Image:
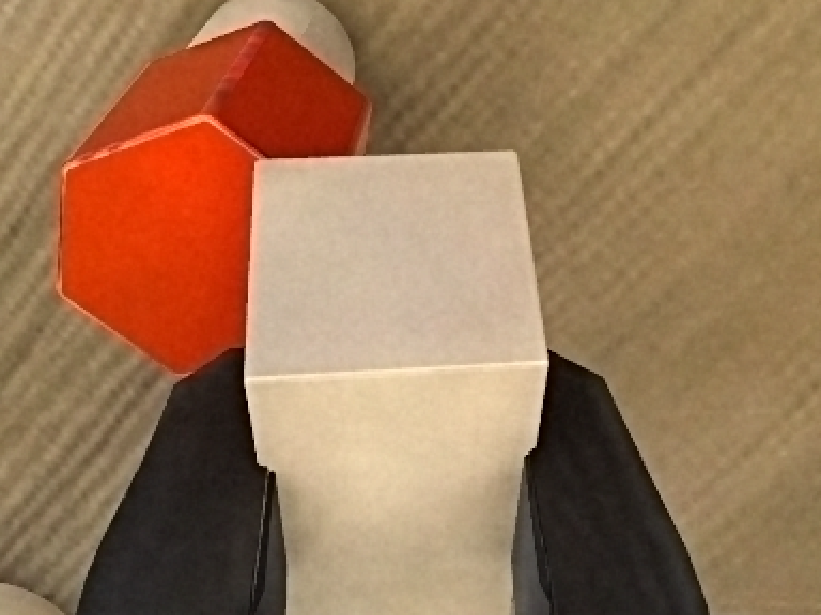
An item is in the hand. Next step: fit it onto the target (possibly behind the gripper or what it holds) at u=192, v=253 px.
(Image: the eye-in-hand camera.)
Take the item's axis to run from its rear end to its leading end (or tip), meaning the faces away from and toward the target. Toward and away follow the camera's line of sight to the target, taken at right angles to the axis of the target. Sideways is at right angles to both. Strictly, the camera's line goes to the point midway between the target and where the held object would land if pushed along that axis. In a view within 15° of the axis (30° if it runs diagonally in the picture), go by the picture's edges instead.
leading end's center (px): [389, 317]
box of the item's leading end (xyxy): [254, 147, 517, 448]
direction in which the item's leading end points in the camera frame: [-0.10, -0.70, 0.70]
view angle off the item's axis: 54°
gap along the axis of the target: 14.8 mm
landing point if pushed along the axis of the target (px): [401, 259]
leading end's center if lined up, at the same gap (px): [162, 309]
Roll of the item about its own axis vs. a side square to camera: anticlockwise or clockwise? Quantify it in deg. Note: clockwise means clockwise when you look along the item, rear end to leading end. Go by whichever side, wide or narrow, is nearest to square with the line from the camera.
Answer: clockwise, 1°
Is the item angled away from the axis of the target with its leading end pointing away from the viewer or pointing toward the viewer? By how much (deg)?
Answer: toward, 17°
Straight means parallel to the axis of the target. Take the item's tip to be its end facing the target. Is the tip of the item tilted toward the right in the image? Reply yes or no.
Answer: no
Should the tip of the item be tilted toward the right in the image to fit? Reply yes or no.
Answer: yes
